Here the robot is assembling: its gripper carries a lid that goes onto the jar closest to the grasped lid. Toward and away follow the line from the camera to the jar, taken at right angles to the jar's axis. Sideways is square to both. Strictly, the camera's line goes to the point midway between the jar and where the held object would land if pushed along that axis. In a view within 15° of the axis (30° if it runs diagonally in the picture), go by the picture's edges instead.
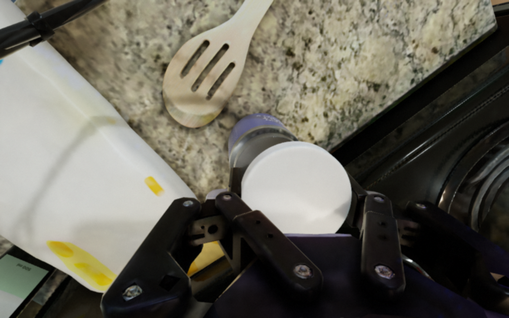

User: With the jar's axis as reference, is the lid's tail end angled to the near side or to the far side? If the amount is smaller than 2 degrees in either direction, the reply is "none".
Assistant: near side

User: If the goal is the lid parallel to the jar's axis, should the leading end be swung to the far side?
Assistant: no

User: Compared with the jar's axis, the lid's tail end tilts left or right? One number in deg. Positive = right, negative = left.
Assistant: -1

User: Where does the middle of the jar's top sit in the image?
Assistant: [272, 174]

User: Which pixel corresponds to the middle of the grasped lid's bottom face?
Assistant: [293, 193]

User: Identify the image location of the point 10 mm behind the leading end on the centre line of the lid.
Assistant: [296, 200]

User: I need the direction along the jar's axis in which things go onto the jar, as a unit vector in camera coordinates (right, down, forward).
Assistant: [-0.13, -0.35, 0.93]

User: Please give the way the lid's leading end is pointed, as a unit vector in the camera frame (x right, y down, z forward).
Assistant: [-0.06, -0.26, 0.96]

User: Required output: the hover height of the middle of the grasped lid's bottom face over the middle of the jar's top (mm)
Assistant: 37 mm

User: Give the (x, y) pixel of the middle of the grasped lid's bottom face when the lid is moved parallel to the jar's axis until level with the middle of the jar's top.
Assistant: [279, 170]
